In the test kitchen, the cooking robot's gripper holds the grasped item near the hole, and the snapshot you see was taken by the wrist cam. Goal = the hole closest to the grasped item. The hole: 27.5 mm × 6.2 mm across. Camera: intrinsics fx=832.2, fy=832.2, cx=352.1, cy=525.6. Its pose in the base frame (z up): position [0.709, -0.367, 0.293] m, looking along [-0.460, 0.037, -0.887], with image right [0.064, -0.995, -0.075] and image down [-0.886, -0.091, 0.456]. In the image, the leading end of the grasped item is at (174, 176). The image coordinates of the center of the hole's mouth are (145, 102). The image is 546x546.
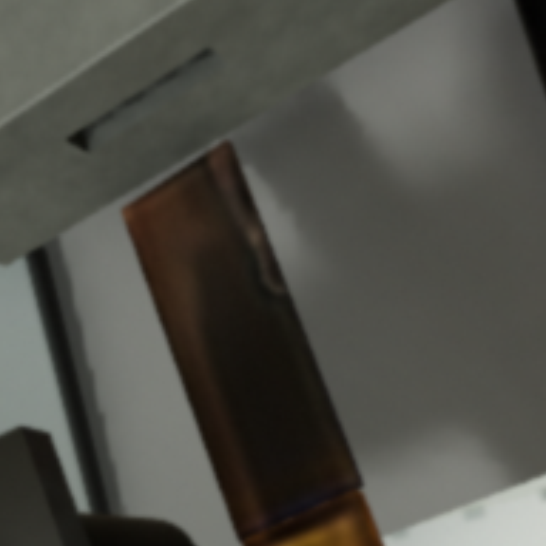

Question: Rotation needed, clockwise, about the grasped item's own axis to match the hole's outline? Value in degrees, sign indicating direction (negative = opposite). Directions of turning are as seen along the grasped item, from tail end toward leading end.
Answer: 0.5
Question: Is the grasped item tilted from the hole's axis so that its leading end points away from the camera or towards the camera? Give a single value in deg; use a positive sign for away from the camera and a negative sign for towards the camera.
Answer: 7.3
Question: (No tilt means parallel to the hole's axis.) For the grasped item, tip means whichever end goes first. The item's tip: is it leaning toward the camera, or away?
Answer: away
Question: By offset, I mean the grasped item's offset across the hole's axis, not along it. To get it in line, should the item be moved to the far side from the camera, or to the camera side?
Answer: To the camera side, 13 mm.
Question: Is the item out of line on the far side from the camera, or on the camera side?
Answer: On the far side from the camera, 13 mm.
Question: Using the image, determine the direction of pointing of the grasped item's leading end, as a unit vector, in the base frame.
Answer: [0.72, 0.44, -0.54]
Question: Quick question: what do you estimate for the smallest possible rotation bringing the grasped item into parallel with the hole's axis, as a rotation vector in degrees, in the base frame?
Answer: [3, -7, -2]
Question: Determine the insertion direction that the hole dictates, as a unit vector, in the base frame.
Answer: [0.79, 0.44, -0.43]
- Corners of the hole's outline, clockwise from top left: (64, 139), (210, 45), (229, 64), (88, 153)
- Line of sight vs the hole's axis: 58.6°
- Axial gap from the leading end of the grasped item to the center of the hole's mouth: 6 mm
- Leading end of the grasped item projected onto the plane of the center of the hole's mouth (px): (162, 145)
